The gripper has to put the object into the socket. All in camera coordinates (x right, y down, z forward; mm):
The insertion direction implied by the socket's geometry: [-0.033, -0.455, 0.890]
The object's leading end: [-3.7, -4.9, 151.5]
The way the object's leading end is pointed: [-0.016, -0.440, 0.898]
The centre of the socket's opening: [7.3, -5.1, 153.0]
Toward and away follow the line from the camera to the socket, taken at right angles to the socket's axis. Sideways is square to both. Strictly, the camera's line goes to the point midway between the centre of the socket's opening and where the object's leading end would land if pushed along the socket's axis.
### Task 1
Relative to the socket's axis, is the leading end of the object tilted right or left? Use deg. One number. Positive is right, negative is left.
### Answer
1
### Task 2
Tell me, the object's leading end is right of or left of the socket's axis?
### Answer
Left
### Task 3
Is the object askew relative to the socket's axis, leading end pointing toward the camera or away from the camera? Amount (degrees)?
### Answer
Away, 1 deg
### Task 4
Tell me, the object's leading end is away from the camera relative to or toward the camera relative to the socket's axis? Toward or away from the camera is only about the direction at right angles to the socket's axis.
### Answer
Toward
